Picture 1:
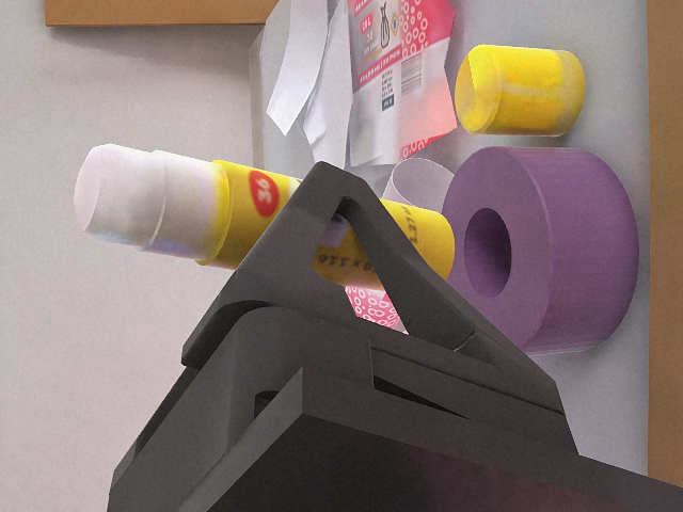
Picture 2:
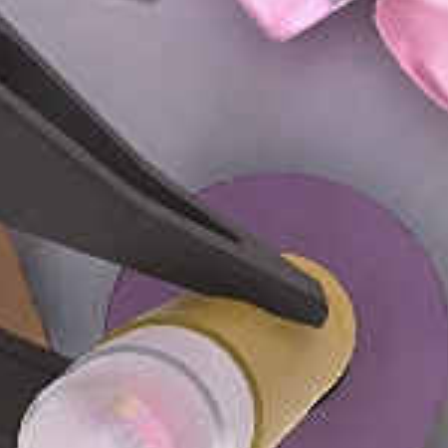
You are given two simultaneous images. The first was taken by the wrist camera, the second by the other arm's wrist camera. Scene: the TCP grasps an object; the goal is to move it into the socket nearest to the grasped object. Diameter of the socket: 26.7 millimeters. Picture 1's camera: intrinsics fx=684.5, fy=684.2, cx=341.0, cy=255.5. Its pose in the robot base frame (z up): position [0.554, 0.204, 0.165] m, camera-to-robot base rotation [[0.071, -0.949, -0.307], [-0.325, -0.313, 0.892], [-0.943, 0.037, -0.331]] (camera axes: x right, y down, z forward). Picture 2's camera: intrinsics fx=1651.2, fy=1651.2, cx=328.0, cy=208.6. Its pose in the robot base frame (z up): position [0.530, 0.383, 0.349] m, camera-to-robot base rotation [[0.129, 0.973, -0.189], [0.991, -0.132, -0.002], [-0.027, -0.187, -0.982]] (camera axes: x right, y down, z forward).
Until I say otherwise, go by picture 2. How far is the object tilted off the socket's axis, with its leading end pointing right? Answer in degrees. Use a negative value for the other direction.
9

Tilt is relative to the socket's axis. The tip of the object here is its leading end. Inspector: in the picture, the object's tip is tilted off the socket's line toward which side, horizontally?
Right

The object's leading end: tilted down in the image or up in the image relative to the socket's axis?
Up

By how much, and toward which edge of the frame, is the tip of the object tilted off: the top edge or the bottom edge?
16° toward the top edge
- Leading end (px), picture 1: (426, 253)
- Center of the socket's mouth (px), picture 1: (486, 253)
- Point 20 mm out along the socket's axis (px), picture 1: (424, 255)
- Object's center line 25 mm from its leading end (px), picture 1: (356, 240)
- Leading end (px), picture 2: (282, 327)
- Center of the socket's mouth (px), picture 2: (276, 342)
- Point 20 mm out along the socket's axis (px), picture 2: (269, 329)
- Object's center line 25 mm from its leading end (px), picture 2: (247, 353)
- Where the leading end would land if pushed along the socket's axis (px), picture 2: (288, 339)
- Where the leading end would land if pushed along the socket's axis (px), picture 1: (482, 251)
